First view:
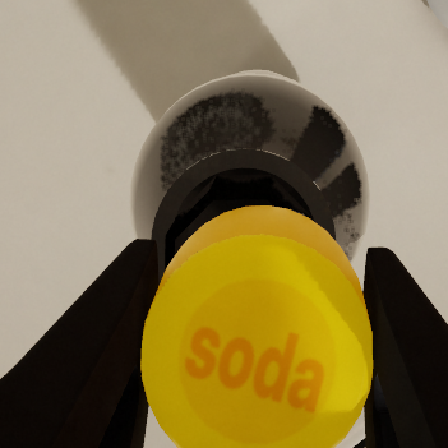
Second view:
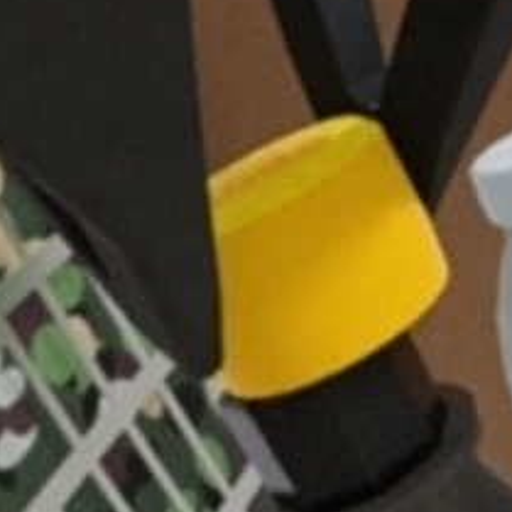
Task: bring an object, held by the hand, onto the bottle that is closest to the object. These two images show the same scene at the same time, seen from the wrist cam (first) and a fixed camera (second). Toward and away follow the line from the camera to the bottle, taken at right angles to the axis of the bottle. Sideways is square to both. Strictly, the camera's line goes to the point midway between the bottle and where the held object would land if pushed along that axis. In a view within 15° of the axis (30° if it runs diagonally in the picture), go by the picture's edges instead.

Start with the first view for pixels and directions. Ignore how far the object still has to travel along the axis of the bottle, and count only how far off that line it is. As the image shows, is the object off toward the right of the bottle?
Yes
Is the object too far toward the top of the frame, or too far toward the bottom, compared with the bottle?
Too far toward the bottom
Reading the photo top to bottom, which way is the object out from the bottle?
Toward the bottom
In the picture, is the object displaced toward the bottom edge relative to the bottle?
Yes
